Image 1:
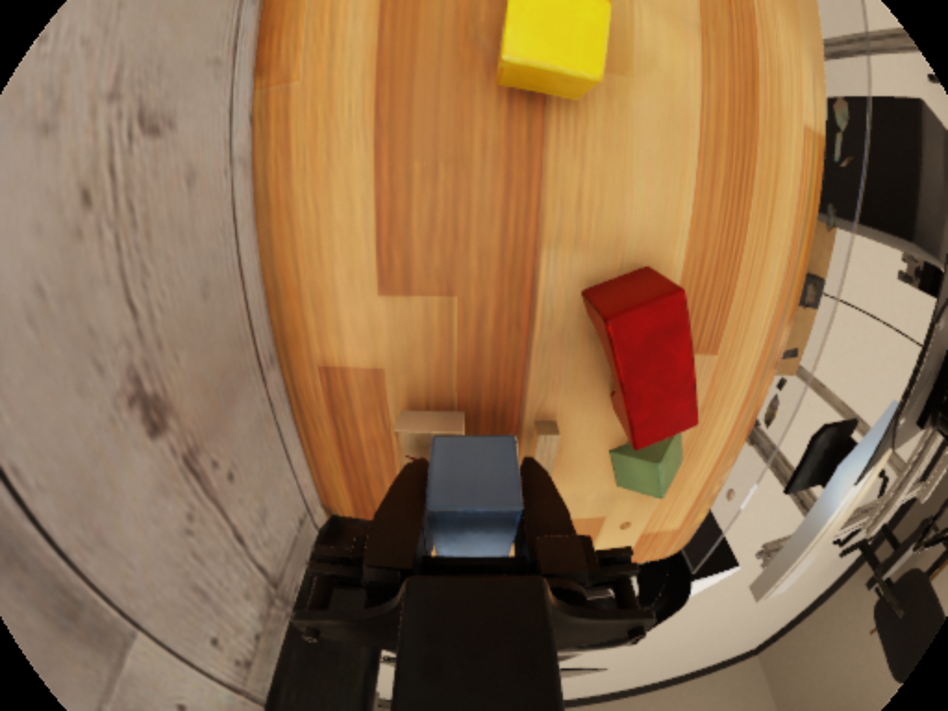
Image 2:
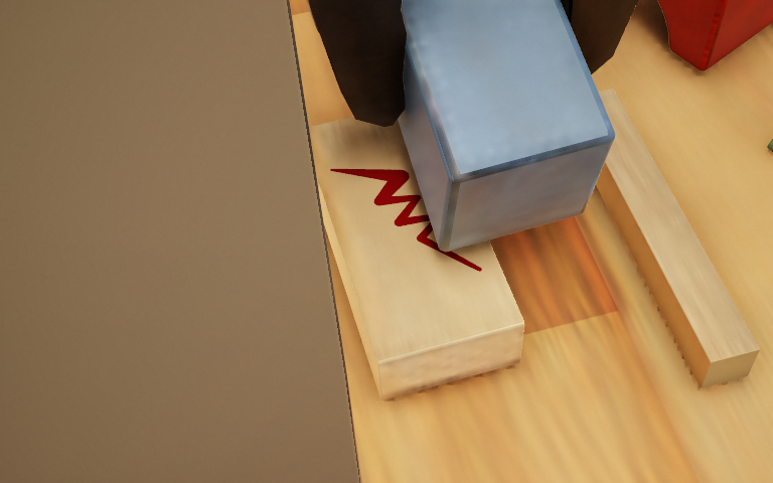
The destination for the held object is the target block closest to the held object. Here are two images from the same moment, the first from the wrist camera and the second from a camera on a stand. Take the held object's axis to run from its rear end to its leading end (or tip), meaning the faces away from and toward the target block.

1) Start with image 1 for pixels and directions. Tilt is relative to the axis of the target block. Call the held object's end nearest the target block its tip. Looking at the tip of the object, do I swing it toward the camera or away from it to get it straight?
Away

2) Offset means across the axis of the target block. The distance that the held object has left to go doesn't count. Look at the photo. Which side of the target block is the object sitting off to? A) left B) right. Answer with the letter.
B

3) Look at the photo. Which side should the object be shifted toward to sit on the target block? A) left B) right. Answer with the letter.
A

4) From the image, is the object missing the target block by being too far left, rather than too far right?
No

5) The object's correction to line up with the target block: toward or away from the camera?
Away
